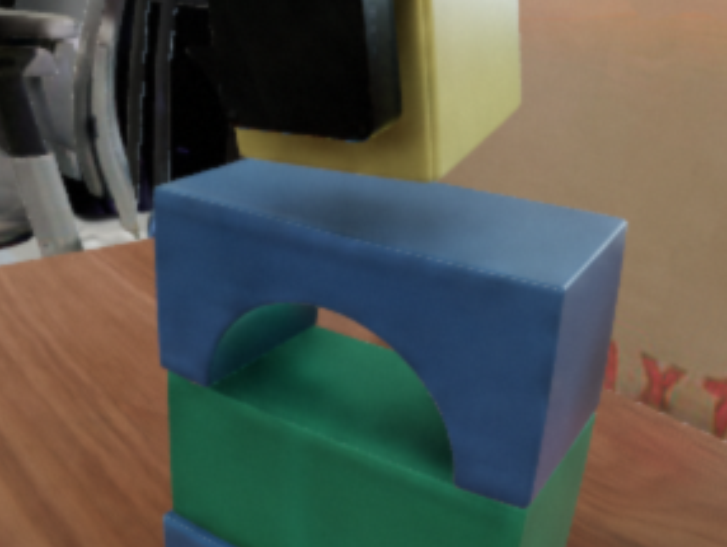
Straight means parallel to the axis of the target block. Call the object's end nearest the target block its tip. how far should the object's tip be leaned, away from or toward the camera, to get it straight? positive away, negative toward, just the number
-8°
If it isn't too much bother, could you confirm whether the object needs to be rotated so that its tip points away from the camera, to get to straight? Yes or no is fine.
No
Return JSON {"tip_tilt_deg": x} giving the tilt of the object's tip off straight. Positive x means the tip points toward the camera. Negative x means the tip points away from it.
{"tip_tilt_deg": -8}
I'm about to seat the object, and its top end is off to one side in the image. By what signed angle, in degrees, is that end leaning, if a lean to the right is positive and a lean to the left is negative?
-7°
